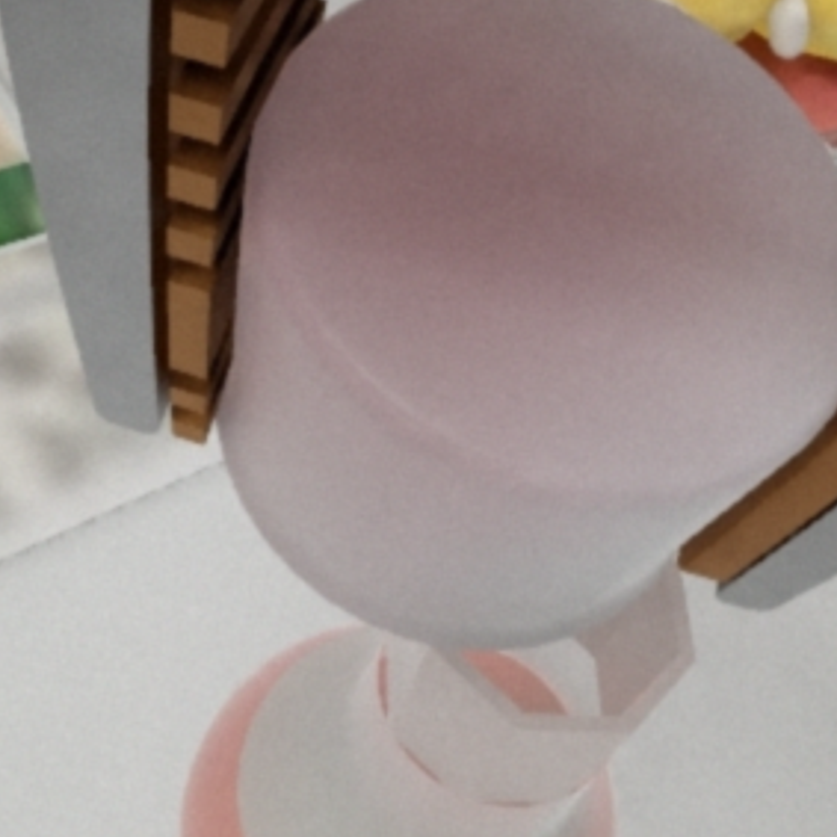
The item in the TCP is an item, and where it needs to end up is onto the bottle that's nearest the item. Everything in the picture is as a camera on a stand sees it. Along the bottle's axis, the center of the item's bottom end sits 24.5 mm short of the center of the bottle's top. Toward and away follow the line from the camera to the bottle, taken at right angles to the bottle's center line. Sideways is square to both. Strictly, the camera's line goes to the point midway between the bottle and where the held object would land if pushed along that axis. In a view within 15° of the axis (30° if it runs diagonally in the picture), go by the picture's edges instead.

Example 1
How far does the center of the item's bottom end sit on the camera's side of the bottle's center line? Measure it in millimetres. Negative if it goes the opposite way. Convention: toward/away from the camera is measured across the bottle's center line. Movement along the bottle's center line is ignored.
6.3

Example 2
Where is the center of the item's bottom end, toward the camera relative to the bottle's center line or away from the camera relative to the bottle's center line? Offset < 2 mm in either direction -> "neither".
Toward

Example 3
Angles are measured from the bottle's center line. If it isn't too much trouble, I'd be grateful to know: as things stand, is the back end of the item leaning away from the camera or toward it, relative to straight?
Toward

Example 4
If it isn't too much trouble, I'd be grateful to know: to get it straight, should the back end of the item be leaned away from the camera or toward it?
Away

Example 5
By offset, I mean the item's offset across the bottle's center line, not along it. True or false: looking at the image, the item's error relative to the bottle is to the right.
False
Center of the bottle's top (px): [563, 602]
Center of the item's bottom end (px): [474, 397]
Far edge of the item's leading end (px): [583, 228]
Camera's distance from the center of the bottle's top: 8.9 cm
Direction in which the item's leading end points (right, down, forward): [-0.28, 0.42, 0.86]
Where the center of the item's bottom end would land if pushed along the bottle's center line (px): [397, 586]
